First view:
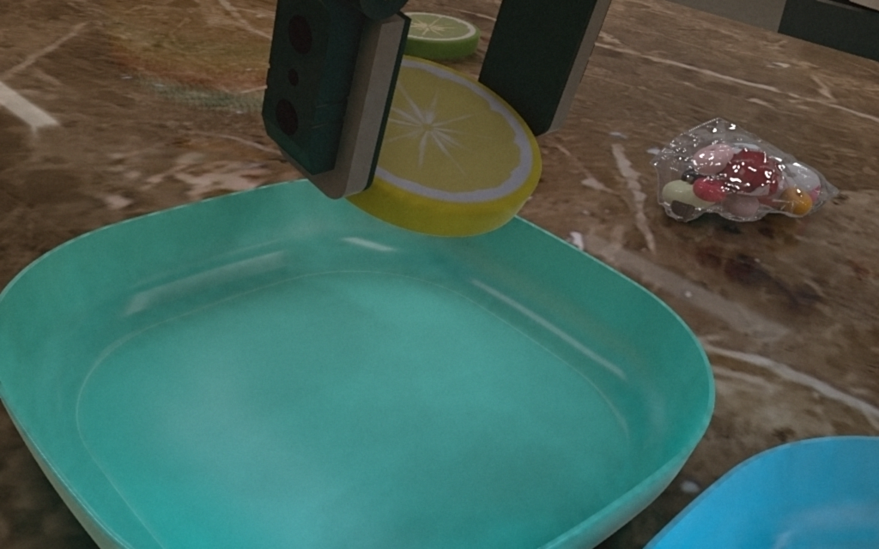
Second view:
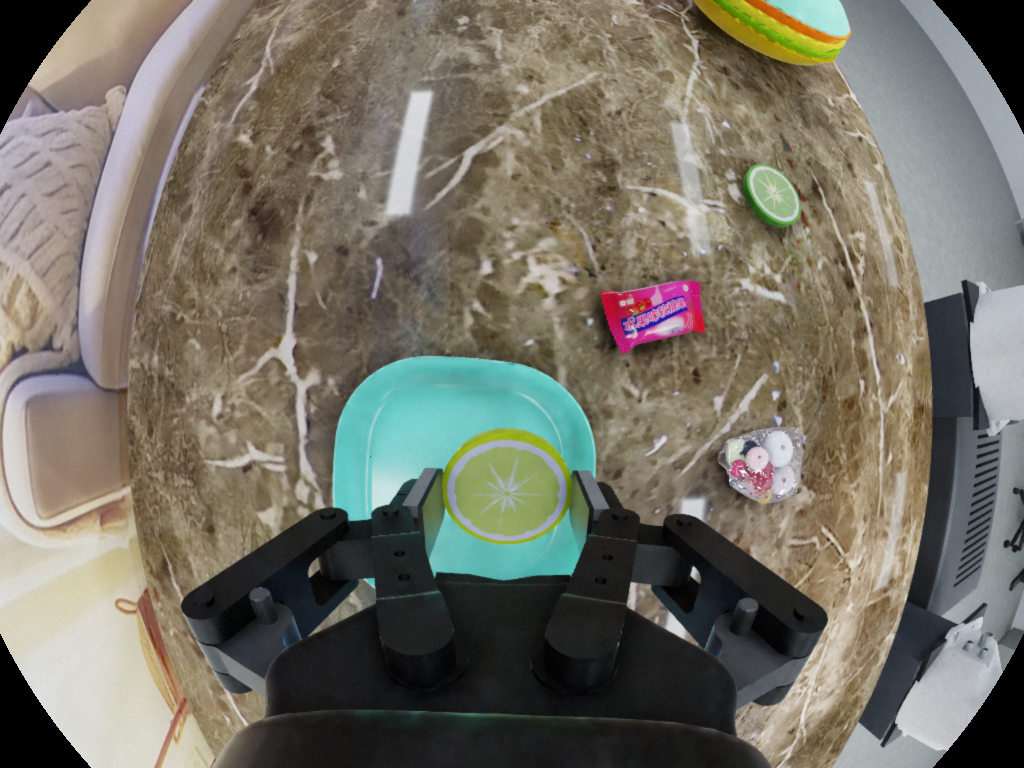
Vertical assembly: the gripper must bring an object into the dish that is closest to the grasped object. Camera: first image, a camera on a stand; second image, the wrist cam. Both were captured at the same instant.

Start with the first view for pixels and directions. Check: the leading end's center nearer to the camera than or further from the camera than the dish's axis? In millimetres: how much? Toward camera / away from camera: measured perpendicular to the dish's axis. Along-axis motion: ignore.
Further, 25.2 mm

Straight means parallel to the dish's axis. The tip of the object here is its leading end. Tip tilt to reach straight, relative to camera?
14° toward the camera.

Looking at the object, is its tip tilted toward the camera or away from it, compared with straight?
away

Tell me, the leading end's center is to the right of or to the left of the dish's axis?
Right

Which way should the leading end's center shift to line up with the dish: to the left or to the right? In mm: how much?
Left, 9.3 mm
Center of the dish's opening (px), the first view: (358, 326)
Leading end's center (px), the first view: (416, 156)
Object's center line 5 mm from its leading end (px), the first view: (423, 138)
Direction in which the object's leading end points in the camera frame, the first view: [-0.31, 0.68, 0.66]
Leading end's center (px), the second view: (507, 483)
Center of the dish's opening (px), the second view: (457, 494)
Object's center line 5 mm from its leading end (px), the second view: (507, 489)
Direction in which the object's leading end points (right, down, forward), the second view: [0.01, -0.27, 0.96]
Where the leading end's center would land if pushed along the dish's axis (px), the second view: (507, 472)
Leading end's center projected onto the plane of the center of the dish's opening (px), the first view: (406, 268)
